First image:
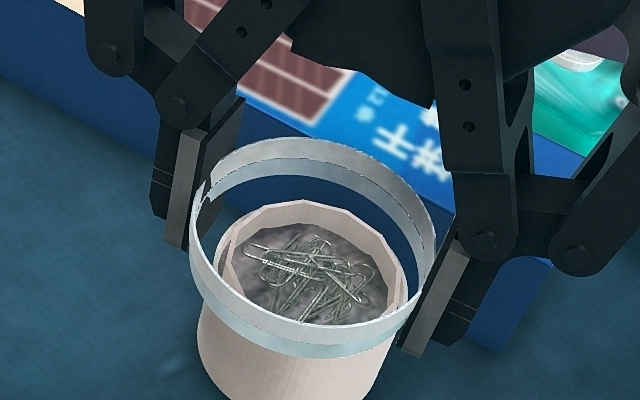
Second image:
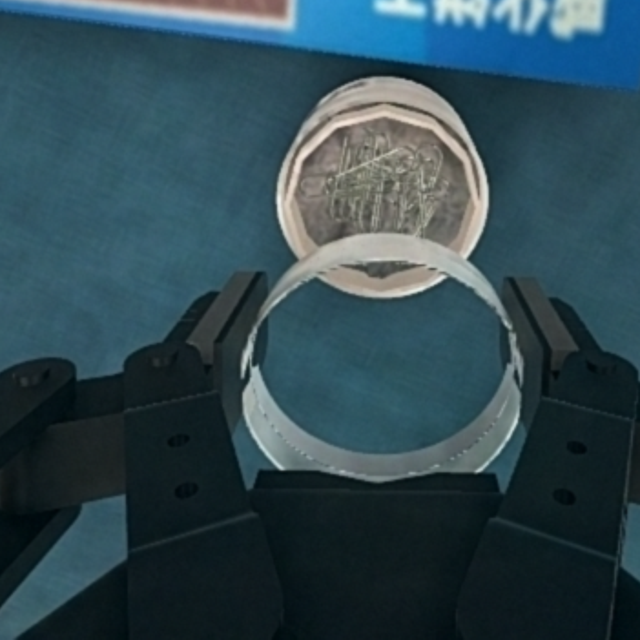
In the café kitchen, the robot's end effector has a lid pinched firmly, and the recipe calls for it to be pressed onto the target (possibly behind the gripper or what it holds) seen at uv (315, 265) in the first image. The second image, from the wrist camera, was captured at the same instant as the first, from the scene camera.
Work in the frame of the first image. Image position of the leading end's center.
(306, 259)

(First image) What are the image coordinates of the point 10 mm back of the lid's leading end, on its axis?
(313, 233)

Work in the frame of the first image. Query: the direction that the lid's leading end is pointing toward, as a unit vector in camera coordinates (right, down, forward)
[-0.20, 0.66, 0.72]

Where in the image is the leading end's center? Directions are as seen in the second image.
(383, 349)

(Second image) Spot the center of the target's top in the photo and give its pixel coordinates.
(382, 207)

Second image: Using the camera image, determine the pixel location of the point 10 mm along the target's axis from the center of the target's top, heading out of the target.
(382, 221)

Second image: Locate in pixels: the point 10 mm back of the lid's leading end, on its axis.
(382, 378)

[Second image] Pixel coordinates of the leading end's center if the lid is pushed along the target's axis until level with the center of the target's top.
(383, 290)

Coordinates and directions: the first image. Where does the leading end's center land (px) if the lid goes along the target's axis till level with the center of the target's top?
(284, 324)

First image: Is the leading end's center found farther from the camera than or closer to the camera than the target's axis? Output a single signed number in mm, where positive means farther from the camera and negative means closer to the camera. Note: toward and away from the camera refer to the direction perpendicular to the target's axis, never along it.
-23

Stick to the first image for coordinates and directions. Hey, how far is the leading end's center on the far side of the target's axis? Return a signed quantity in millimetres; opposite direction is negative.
-23

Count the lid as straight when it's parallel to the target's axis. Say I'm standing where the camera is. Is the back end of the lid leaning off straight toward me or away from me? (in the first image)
Toward

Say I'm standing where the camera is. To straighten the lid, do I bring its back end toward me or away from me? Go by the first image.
Away

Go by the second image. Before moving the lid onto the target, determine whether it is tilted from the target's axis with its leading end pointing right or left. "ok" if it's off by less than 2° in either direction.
ok
